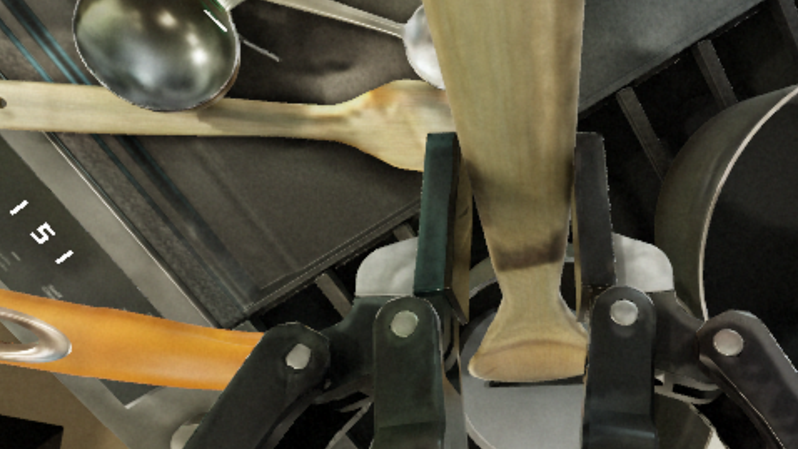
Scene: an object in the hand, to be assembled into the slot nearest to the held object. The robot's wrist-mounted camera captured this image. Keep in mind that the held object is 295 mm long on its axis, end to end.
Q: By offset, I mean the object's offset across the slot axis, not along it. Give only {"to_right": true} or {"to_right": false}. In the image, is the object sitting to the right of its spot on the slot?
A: {"to_right": false}
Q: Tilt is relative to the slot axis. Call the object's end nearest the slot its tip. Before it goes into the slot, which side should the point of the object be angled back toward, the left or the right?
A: It should be angled back toward the left.
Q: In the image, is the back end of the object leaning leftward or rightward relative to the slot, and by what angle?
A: Leftward, 11°
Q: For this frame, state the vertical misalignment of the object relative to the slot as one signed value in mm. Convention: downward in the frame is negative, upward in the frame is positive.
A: -3 mm
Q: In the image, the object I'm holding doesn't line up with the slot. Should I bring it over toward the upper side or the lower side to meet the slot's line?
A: upper
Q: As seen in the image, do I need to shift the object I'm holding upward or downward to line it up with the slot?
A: upward
